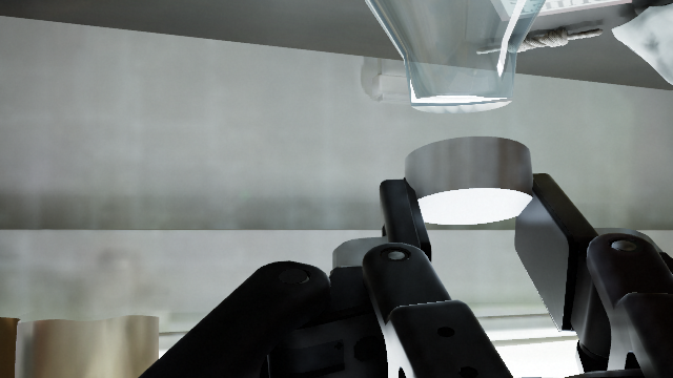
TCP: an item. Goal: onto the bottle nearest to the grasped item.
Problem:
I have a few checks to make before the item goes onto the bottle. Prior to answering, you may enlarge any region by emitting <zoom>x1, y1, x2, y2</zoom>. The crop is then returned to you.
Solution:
<zoom>360, 50, 550, 240</zoom>
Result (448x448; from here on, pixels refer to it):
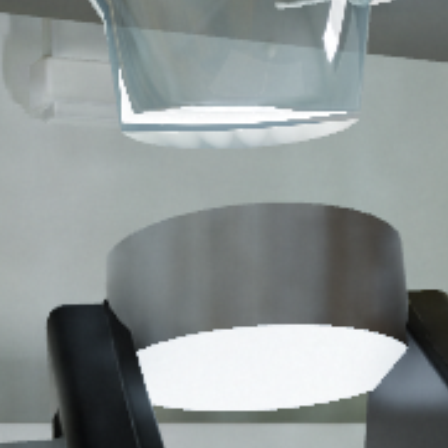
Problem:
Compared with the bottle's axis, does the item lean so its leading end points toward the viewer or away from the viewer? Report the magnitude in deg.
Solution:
11 degrees away
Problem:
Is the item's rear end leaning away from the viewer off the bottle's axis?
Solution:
no
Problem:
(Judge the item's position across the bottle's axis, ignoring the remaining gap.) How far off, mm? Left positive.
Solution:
-0.6 mm
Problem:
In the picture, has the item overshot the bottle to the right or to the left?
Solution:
It has overshot to the right.
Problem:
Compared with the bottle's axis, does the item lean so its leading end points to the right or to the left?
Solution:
left
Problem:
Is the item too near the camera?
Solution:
Yes
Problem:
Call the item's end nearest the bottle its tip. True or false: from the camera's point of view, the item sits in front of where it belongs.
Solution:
True
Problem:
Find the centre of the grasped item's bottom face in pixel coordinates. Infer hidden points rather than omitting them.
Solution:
(251, 258)
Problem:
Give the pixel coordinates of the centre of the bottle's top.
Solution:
(239, 122)
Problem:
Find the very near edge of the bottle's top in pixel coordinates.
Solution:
(238, 92)
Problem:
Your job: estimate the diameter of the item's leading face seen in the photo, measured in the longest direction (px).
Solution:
297
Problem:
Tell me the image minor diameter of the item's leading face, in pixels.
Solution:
100
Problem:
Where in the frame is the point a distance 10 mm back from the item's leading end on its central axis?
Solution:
(258, 352)
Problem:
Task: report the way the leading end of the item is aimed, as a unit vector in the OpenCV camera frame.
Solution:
[-0.01, -0.95, 0.31]
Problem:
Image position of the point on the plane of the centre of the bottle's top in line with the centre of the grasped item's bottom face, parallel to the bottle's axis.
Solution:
(245, 110)
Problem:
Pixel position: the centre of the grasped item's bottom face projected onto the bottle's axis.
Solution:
(245, 266)
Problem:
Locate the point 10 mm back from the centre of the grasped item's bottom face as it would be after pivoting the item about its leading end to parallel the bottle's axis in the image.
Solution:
(254, 356)
